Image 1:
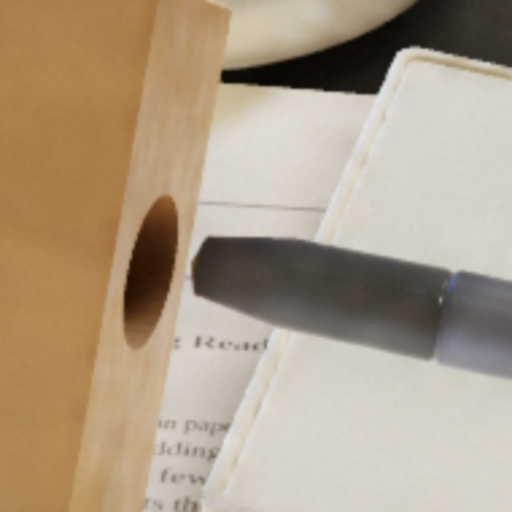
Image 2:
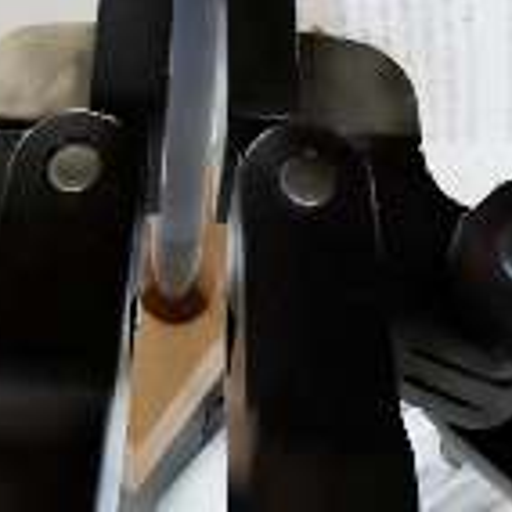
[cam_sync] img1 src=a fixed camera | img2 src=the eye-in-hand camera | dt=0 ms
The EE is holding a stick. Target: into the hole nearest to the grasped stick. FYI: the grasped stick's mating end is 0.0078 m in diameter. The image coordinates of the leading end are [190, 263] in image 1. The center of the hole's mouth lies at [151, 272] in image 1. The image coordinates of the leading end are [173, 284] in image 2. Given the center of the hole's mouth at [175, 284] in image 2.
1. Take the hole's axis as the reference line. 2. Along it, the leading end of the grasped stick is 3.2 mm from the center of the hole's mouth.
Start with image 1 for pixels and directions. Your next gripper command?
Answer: It's lined up and straight, so guide it straight in.
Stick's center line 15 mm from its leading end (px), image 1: [368, 300]
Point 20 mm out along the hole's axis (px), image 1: [387, 319]
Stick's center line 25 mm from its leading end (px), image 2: [179, 207]
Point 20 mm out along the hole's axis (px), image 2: [180, 227]
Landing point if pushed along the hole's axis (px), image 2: [173, 293]
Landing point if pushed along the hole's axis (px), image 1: [152, 255]
